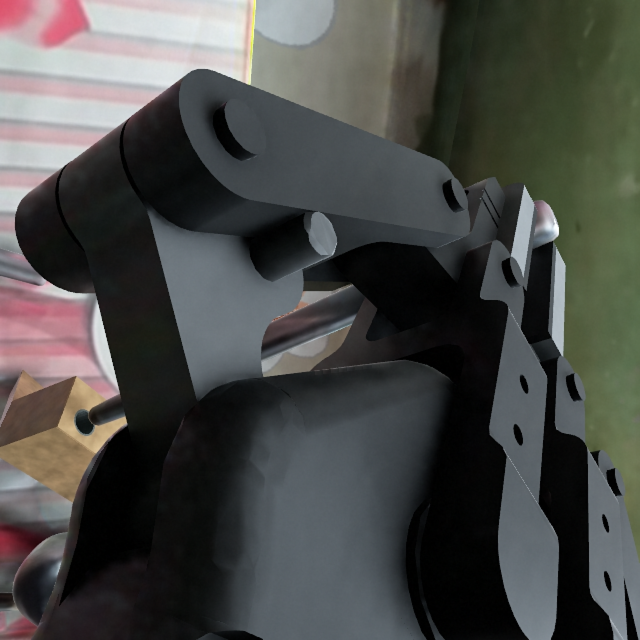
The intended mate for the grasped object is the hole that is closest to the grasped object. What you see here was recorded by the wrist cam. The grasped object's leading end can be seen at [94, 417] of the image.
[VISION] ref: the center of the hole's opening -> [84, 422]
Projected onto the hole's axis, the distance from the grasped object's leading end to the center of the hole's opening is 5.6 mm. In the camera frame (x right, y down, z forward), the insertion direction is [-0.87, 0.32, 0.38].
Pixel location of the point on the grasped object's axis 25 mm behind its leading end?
[146, 394]

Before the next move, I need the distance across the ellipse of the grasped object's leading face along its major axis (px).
20

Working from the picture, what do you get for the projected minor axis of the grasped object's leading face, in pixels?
16

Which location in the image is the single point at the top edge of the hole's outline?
[80, 411]

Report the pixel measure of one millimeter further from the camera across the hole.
2.2

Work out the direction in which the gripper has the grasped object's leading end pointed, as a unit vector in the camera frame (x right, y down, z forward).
[-0.81, 0.35, 0.47]

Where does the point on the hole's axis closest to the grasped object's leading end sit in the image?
[97, 418]

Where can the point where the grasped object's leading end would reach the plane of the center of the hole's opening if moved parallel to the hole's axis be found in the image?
[82, 421]

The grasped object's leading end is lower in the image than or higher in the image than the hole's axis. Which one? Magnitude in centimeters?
0.06 cm higher

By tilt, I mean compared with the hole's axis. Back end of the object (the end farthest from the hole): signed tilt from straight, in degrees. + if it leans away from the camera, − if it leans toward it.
-6°

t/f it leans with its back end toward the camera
true

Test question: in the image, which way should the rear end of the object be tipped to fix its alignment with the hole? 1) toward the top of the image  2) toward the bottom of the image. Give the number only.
2

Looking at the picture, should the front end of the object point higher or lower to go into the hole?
higher

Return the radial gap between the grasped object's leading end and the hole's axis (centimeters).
0.11
